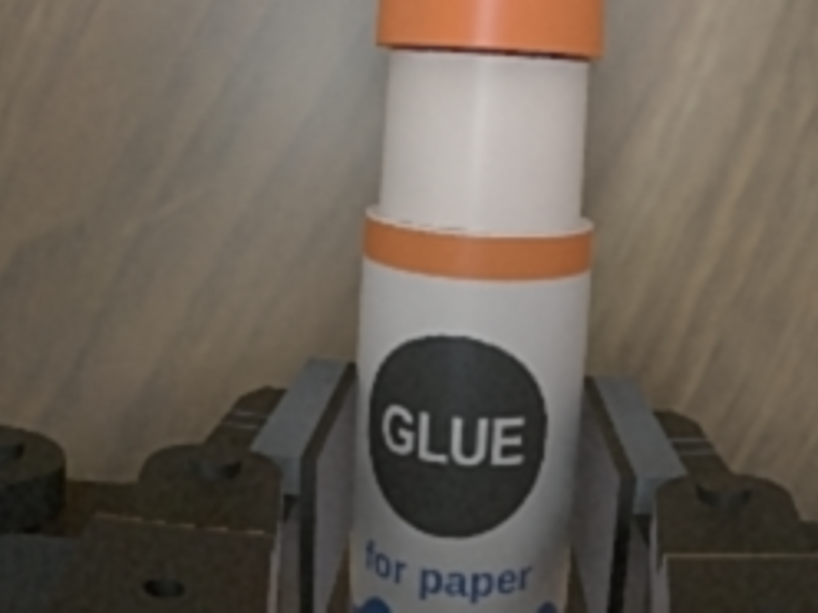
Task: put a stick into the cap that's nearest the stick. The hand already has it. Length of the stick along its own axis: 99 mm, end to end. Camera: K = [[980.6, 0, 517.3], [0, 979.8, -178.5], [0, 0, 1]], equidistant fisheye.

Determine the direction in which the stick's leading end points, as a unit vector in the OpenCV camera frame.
[0.06, -0.96, 0.27]
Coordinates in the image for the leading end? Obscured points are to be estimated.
(489, 58)
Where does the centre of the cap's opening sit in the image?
(489, 53)
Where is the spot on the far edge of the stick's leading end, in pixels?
(489, 60)
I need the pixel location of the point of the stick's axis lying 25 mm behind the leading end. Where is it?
(477, 255)
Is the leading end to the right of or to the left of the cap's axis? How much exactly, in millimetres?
0.1 mm right
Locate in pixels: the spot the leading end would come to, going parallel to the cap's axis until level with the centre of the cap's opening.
(489, 53)
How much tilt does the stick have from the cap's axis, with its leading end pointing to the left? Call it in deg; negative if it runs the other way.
-0.4
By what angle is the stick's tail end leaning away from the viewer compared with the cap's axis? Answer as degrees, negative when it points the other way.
-0.1
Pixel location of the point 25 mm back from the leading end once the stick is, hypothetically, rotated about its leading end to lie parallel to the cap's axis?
(478, 255)
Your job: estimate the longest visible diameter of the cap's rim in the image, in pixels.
205
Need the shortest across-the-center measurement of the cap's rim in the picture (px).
7
